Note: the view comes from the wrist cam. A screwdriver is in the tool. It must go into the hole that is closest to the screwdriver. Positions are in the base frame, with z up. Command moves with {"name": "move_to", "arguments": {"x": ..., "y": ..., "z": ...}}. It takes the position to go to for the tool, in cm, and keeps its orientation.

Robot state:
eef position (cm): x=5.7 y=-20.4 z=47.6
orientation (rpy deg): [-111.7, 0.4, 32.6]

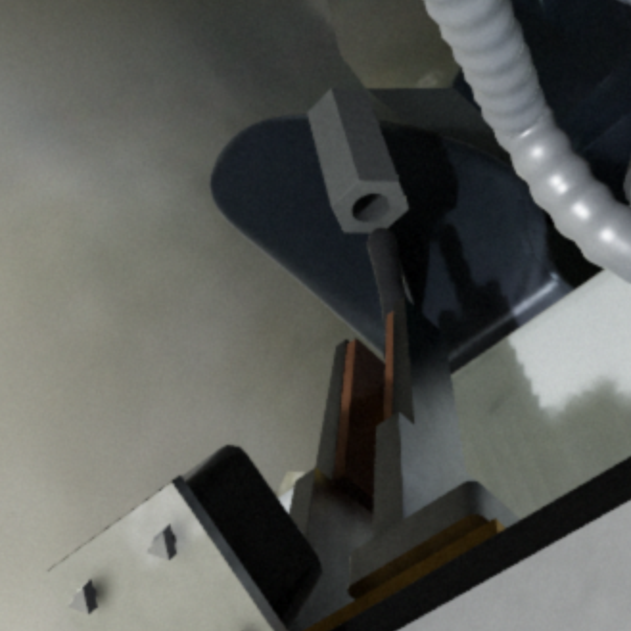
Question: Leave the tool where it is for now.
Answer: {"name": "move_to", "arguments": {"x": 5.7, "y": -20.4, "z": 47.6}}

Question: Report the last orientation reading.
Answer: [-111.7, 0.4, 32.6]
